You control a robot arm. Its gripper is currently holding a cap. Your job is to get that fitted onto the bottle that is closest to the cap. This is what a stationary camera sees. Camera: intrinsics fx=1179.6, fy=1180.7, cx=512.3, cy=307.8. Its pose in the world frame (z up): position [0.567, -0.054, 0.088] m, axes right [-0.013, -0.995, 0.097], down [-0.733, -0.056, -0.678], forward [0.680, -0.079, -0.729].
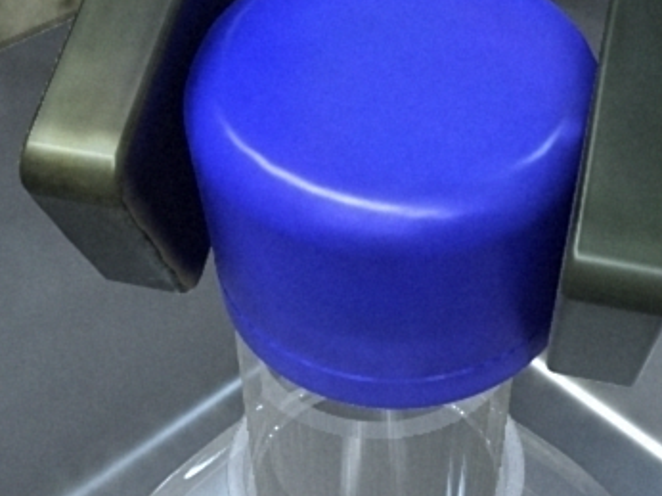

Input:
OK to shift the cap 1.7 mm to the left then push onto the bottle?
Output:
No. Swing the cap's upper end 6° away from the viewer, pivoting on its lower end. Then make that move, and slide it straight on.
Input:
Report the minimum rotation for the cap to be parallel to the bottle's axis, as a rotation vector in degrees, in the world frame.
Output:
[2, 6, 0]
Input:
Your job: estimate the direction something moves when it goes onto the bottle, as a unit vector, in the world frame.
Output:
[0.00, 0.00, -1.00]
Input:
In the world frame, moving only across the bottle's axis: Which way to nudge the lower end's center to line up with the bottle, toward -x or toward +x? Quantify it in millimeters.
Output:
+x, 0.5 mm
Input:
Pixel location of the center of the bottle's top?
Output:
[378, 326]
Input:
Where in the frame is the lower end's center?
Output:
[400, 261]
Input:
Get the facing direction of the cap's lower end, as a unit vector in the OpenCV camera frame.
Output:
[-0.07, 0.60, 0.80]
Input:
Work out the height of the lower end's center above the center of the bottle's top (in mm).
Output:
8.9 mm
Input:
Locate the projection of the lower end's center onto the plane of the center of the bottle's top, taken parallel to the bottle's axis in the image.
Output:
[397, 331]
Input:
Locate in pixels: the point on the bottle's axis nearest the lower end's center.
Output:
[380, 256]
